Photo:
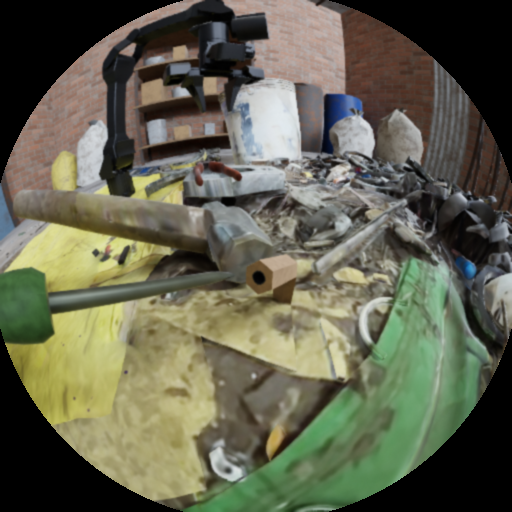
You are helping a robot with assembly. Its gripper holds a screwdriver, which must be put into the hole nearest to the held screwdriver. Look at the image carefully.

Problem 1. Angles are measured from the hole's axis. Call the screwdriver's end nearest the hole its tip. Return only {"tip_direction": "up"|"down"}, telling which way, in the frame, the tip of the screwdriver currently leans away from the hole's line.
{"tip_direction": "down"}
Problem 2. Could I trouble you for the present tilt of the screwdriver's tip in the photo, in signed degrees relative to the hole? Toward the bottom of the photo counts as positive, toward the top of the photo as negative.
+1.6°
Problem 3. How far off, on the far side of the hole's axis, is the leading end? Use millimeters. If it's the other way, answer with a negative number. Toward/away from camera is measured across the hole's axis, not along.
10
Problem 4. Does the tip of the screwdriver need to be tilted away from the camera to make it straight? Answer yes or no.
no
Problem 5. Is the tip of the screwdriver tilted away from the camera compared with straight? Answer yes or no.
yes
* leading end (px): (231, 274)
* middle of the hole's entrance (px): (258, 277)
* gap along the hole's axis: 6 mm
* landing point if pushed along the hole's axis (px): (239, 271)
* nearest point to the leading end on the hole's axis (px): (251, 280)
